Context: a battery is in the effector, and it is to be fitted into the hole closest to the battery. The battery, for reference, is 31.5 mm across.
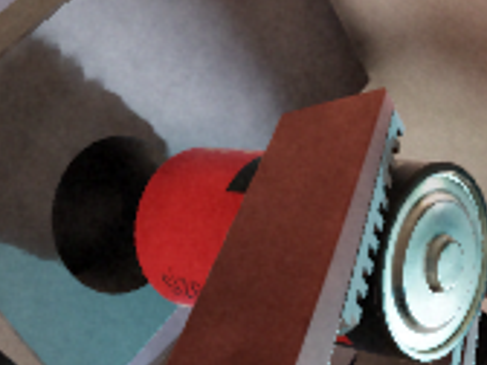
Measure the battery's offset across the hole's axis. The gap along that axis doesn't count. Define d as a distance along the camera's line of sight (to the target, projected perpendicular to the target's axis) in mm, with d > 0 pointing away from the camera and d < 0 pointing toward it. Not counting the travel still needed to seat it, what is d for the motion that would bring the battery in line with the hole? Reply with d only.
-9
